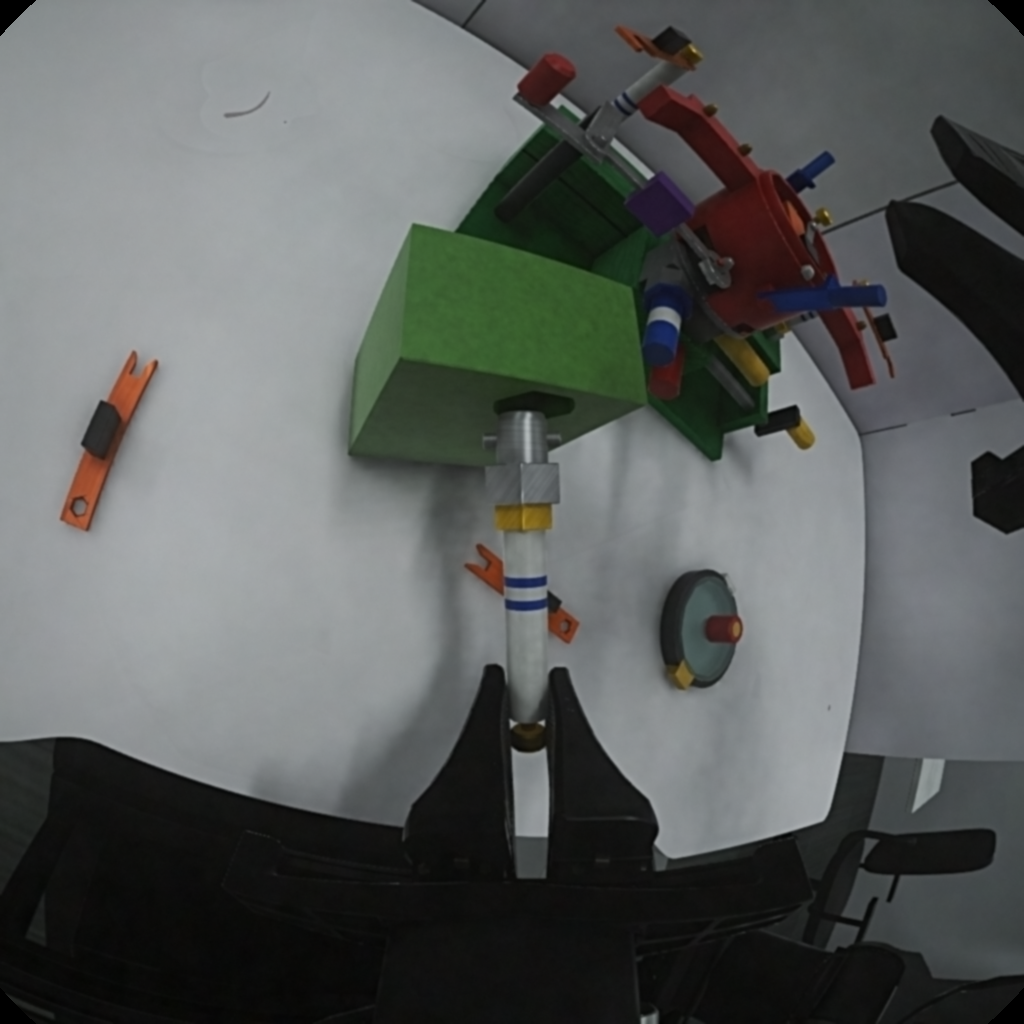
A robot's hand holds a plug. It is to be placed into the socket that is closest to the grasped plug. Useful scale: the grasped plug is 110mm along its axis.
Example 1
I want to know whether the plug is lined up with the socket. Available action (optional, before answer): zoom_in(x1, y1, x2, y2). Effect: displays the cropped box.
zoom_in(330, 330, 690, 690)
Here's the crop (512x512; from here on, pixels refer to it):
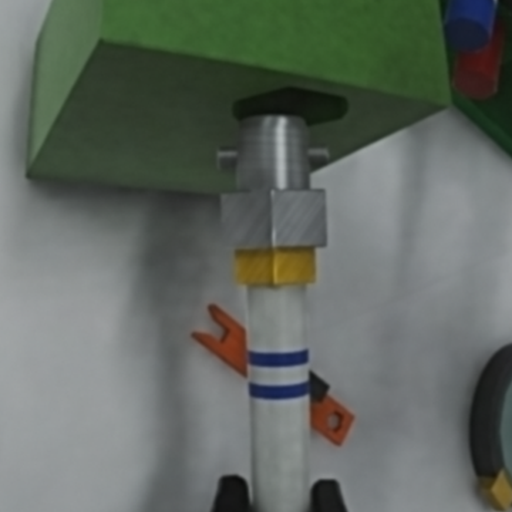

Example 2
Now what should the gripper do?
Swing the plug's back end 10 degrees toward the camera, pivoting on its leading end. Shift the plug 4 mm right and 2 mm away from the camera. Then slide it straight in.
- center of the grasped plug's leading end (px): (271, 120)
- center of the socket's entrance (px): (290, 110)
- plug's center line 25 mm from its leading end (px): (275, 234)
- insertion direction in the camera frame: [-0.02, -0.99, 0.15]
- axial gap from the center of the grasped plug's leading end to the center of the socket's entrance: 3 mm
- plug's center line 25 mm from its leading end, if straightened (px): (275, 232)
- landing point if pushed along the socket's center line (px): (271, 107)
